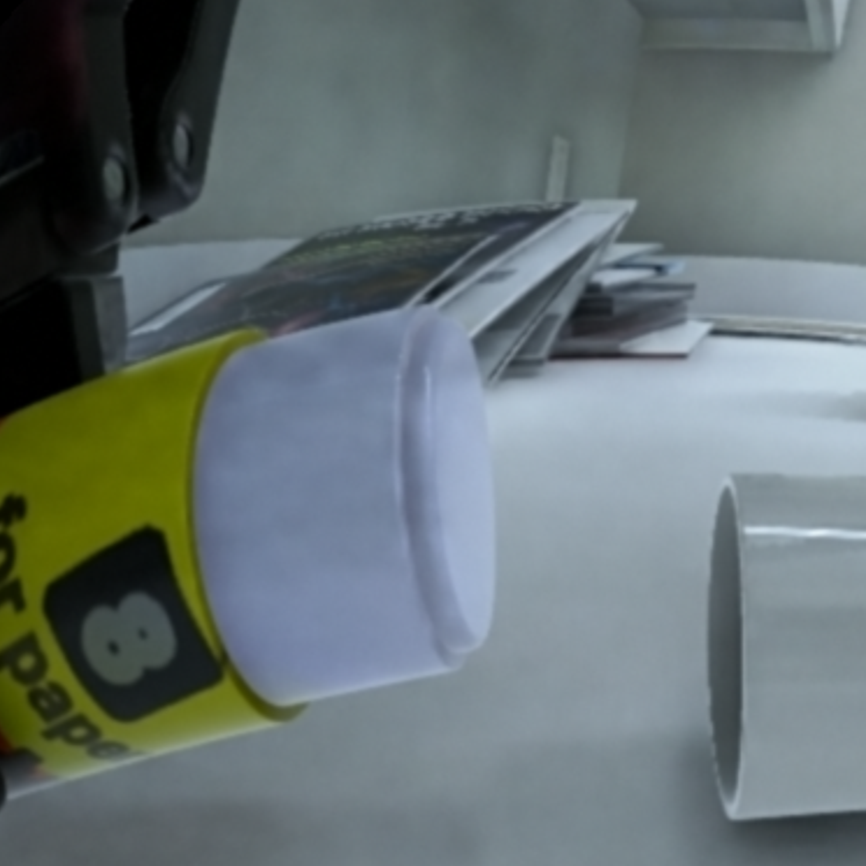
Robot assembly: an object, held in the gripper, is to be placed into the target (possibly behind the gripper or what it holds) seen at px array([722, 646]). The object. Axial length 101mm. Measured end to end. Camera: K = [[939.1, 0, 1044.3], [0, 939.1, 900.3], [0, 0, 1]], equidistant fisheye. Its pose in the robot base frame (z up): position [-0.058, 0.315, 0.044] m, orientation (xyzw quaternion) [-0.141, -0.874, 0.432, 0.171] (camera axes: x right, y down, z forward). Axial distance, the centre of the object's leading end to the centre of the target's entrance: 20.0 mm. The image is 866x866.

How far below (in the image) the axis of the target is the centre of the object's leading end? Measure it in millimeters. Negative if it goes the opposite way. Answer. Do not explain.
-13.9
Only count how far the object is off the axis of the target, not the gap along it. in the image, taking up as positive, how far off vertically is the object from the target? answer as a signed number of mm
+13.9 mm
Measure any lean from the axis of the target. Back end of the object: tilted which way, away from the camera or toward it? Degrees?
Away from the camera, 2°
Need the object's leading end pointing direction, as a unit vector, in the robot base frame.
[-1.00, 0.00, 0.09]
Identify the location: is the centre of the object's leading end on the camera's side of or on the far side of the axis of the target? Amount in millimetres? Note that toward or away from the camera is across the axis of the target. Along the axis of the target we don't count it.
Camera's side, 8.2 mm
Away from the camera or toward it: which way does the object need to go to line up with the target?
away
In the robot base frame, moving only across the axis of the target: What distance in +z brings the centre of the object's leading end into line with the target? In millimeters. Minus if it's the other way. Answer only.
-15.7
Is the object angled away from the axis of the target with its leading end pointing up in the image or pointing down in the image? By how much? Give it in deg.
Up, 5°
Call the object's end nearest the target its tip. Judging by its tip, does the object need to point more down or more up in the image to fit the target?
down
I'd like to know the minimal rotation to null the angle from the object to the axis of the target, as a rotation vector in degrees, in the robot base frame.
[0, -5, 0]
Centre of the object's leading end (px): (469, 481)
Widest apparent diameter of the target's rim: 322 px
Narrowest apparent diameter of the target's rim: 35 px
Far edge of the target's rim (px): (707, 635)
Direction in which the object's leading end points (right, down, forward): [0.92, -0.17, 0.37]
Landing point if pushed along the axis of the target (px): (738, 470)
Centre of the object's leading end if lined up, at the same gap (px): (486, 662)
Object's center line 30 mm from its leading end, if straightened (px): (113, 535)
